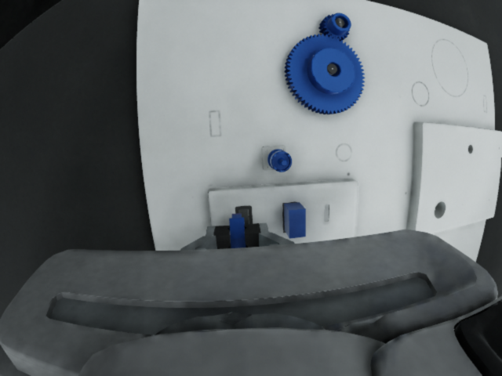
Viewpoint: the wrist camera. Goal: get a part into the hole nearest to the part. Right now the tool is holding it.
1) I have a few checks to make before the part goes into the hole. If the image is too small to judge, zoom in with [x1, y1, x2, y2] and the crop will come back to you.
[180, 170, 280, 270]
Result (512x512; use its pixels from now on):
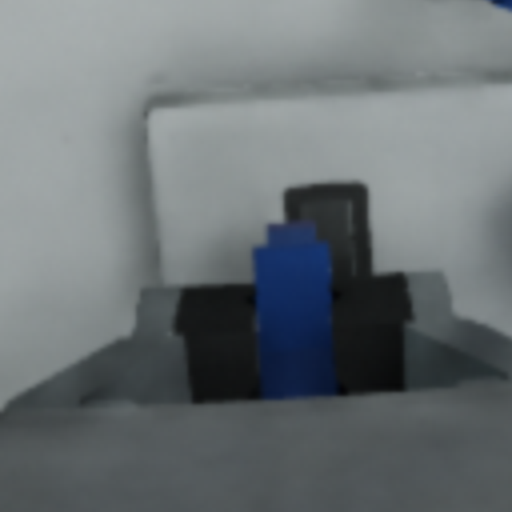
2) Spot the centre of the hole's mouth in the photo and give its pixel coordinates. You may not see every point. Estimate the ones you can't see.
(330, 264)
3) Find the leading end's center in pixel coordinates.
(295, 283)
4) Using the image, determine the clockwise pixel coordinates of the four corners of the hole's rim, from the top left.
(299, 202), (352, 198), (359, 323), (308, 327)
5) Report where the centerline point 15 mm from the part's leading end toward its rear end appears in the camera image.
(297, 337)
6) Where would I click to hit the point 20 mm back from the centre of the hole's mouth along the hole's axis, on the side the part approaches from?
(337, 315)
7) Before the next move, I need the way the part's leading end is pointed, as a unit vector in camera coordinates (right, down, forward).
[-0.06, -0.32, 0.94]
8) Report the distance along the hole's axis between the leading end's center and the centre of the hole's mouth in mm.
10 mm
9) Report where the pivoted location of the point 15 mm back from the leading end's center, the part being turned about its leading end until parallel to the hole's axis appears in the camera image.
(298, 324)
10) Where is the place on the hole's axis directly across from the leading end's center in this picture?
(333, 289)
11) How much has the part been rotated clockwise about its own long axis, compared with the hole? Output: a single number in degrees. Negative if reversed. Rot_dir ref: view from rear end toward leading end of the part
0
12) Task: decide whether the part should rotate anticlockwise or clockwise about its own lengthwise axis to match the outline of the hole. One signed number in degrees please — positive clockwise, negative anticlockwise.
0
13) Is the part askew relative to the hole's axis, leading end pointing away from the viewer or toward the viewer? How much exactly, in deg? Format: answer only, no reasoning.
7 degrees toward
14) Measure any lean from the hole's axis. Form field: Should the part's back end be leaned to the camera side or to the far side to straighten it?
The back end should be leaned 7° to the camera side.
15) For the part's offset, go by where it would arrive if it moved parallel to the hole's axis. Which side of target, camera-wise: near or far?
Near.
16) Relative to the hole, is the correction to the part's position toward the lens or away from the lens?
Away from the lens
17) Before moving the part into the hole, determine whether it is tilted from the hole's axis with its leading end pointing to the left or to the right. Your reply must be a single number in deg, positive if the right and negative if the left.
+1
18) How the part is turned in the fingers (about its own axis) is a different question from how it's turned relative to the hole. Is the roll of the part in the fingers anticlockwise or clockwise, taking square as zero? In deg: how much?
0 degrees
